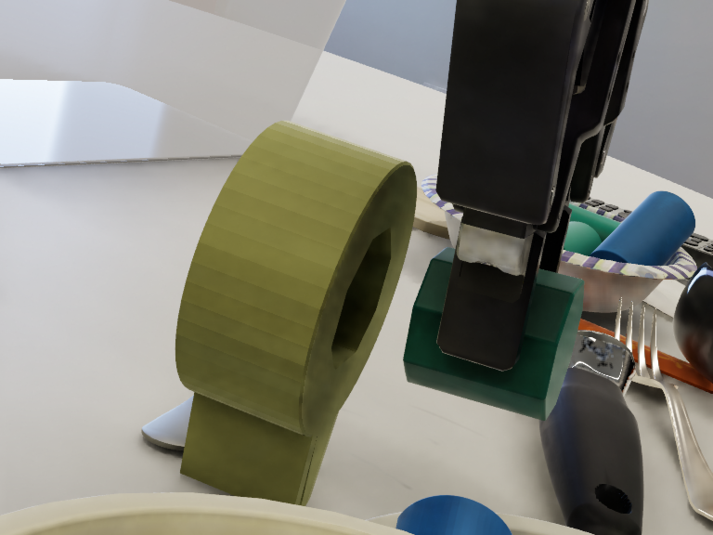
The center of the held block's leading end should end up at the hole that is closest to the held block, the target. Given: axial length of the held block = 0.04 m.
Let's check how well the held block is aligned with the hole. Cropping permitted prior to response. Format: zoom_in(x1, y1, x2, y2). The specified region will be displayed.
zoom_in(330, 150, 660, 480)
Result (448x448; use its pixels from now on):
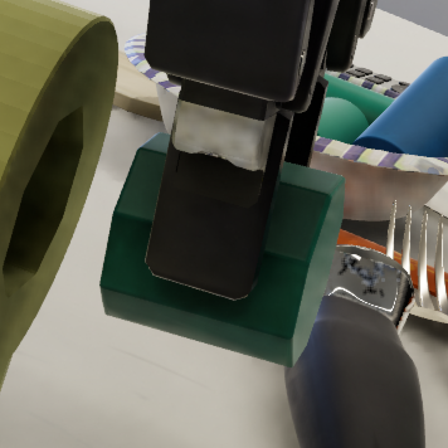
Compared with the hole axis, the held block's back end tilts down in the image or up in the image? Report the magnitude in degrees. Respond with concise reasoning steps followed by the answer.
Leading end at (129, 225)
30 mm back along its center line: (270, 262)
If it were straight, that would be at (266, 275)
The difference has a component of 13.5 px up in the image
At about 4.96 px/mm, that's 13.5 / 4.96 = 2.7 mm
Its back end leans asin(2.7 / 30) = 5° that way, so its leading end points down in the image
=> Up, 5°
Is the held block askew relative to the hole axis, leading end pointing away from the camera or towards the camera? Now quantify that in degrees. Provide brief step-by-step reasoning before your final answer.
If it were straight, the held block would be seen about 80° from end-on
It's seen about 78° from end-on
Its back end leans 80 - 78 = 2° towards the camera, so its leading end points away from the camera
=> Away, 2°
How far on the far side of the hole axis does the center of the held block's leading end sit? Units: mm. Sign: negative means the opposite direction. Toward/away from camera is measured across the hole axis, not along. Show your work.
Leading end at (129, 225), hole at (44, 204)
Gap along the axis ≈ 18.3 mm
Pushed straight in, it lands at (47, 194)
Its miss has a component of 0.6 px towards the camera
Scale that way ≈ 1.03 px/mm
Offset = 0.6 / 1.03 = 0.6 mm
=> -0.6
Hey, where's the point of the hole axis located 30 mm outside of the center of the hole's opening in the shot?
(179, 254)
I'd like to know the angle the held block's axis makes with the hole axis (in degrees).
6°
